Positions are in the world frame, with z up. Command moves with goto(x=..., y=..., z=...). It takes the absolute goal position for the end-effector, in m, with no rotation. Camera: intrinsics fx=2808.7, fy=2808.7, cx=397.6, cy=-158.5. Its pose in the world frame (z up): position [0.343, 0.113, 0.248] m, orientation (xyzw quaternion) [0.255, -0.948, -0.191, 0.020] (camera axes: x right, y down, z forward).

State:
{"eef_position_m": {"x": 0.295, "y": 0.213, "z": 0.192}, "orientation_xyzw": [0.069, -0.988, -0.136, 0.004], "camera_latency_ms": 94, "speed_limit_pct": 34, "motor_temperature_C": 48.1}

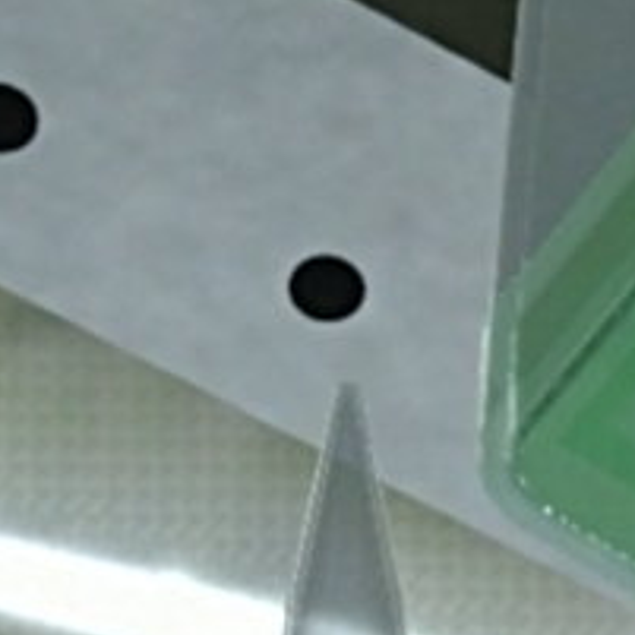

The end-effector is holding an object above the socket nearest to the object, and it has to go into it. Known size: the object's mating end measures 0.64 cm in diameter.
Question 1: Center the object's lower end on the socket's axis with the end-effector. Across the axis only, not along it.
goto(x=0.295, y=0.220, z=0.192)
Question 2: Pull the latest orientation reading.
[0.069, -0.988, -0.136, 0.004]
